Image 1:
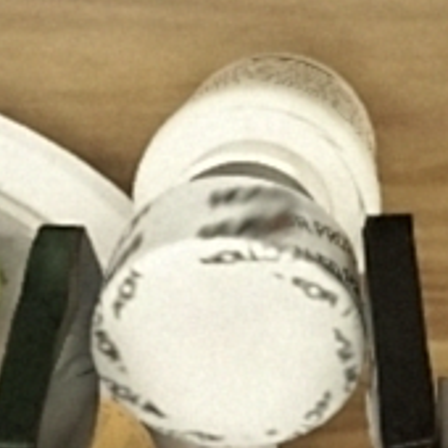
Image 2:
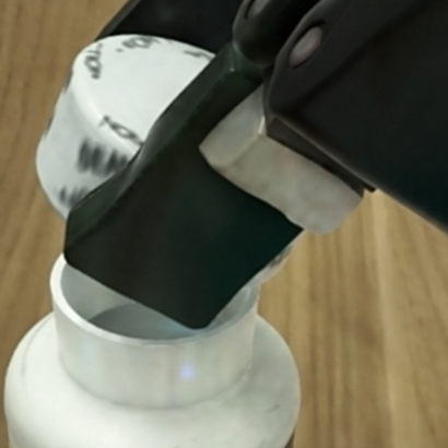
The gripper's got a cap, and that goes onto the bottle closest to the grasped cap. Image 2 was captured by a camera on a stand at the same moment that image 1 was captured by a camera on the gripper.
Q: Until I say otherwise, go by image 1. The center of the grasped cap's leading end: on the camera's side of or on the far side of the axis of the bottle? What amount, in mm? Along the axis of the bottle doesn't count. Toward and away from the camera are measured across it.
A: far side, 1 mm
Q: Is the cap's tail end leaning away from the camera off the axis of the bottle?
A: yes
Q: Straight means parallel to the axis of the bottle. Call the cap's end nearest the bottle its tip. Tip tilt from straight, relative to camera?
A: 20° toward the camera.
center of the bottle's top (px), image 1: (243, 243)
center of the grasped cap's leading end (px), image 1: (234, 272)
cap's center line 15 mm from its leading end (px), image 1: (228, 340)
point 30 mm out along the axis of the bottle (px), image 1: (222, 306)
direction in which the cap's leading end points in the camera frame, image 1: [0.03, -0.50, 0.87]
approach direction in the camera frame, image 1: [0.08, -0.15, 0.99]
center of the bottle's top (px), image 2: (157, 279)
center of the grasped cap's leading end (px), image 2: (162, 209)
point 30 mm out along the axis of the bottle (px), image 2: (159, 112)
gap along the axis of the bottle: 13 mm
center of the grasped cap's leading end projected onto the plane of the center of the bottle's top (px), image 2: (161, 280)
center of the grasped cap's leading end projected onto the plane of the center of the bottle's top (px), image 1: (243, 247)
